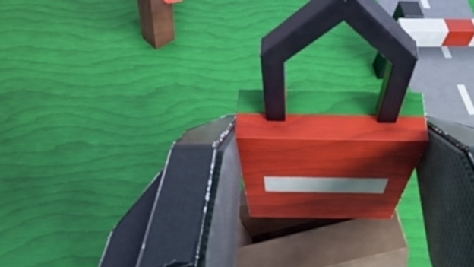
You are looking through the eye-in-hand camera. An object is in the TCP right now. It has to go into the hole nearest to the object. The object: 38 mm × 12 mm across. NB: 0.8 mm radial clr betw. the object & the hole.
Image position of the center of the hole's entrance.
[298, 211]

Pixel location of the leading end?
[320, 198]

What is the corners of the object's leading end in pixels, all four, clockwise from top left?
[252, 177], [388, 180], [391, 219], [250, 217]

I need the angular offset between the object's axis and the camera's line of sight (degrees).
26.5°

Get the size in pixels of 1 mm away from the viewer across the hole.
3.0

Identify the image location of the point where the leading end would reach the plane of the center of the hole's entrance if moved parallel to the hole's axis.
[325, 213]

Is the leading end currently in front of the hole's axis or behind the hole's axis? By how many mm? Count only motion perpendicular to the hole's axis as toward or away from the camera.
In front, 3.4 mm

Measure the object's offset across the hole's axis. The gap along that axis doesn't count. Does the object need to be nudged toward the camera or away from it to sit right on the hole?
Away from it

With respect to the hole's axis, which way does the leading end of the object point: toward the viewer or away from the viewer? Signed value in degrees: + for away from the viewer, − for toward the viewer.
+4.3

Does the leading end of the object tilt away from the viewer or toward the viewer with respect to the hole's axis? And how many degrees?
Away, 4.3°

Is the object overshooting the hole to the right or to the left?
right

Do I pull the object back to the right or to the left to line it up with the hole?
left

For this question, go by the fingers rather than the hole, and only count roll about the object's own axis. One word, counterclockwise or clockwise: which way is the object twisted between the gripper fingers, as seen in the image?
clockwise

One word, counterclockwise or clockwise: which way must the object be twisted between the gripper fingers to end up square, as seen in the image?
counterclockwise

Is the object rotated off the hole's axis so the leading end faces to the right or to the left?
Left

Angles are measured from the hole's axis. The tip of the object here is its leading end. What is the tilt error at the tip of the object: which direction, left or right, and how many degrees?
Left, 10.0°

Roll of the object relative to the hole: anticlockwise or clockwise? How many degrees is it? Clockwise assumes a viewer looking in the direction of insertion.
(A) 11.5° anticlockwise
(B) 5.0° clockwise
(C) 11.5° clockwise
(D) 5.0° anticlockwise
C

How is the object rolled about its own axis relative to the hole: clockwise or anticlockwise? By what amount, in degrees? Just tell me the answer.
Clockwise, 11.5°
